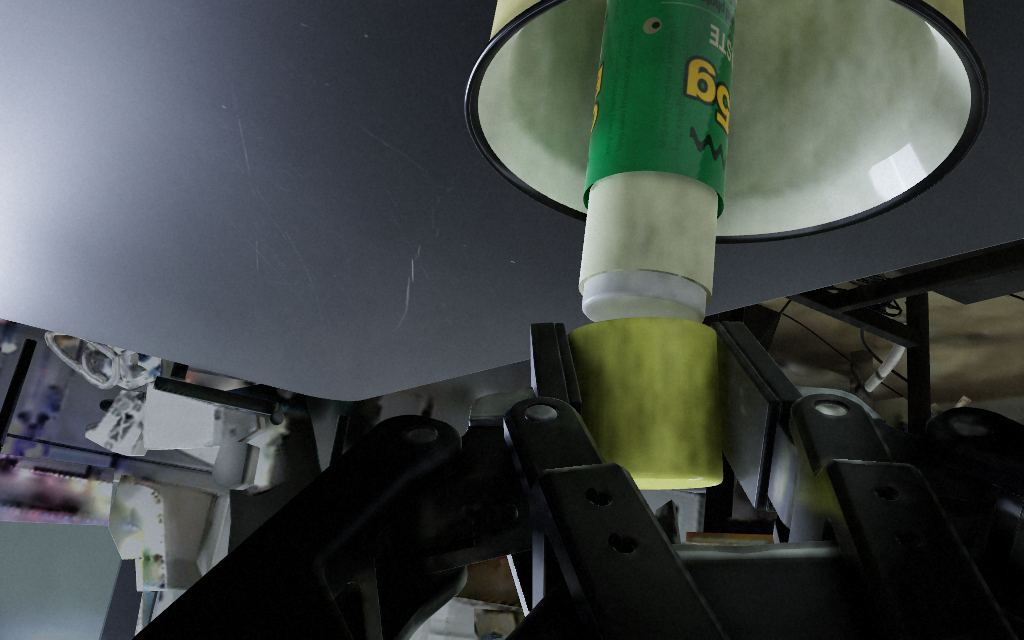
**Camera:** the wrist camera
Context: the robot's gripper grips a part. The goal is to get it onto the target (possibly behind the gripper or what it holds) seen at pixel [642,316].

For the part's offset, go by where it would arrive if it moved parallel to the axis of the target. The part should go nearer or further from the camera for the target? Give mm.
Nearer, 2.4 mm.
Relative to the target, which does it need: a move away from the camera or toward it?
toward
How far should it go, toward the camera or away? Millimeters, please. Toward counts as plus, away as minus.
+2.4 mm
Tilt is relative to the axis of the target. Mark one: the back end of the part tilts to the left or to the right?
right
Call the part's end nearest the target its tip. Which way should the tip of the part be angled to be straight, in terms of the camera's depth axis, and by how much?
Away from the camera, 3°
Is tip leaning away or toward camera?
toward
